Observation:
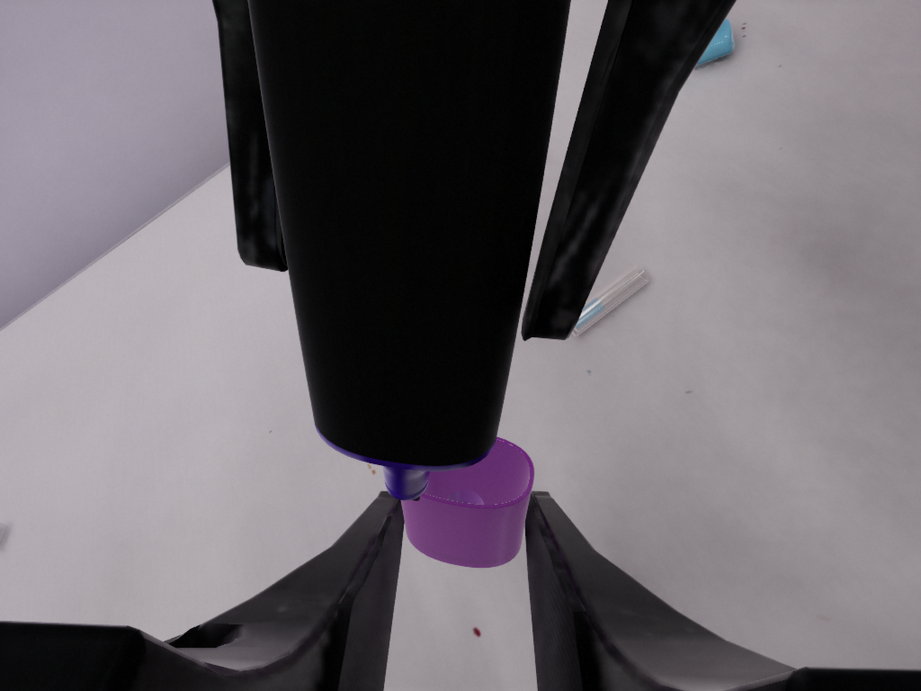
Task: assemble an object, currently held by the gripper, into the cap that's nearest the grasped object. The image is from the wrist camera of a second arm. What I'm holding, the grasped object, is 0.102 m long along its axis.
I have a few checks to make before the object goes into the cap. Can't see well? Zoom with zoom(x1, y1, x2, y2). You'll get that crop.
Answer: zoom(170, 271, 590, 691)
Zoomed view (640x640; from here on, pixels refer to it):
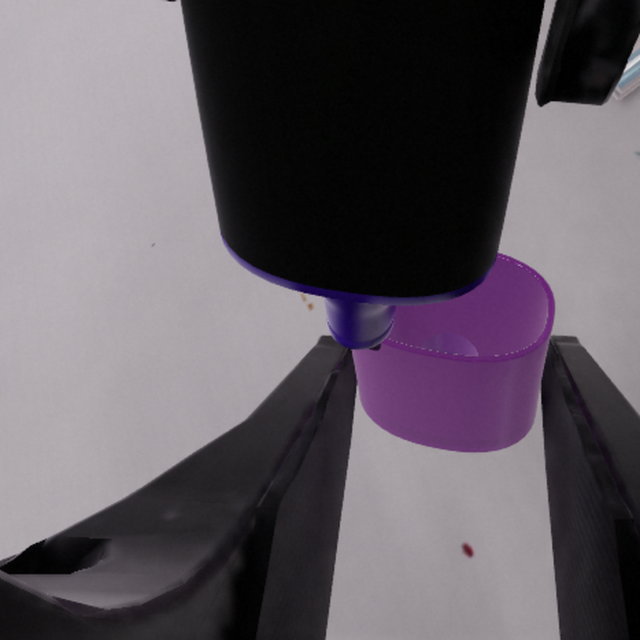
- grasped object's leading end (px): [361, 344]
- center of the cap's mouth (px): [447, 297]
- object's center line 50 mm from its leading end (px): [363, 63]
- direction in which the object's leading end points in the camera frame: [-0.07, 0.63, 0.77]
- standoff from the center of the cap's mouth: 2.2 mm
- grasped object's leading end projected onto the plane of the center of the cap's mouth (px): [362, 352]
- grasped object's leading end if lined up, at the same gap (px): [447, 288]

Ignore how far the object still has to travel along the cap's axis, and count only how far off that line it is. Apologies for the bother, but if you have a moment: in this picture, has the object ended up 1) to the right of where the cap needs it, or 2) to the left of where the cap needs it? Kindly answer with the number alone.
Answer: 2

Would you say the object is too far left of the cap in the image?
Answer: Yes

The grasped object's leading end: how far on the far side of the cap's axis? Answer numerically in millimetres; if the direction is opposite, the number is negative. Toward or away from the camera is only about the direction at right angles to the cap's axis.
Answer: -6.6

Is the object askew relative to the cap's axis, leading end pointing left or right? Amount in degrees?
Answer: left, 4 degrees

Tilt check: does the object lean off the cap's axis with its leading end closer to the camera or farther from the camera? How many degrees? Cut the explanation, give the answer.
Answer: farther, 1 degree

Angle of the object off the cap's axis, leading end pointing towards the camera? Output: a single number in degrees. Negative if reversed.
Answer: -1
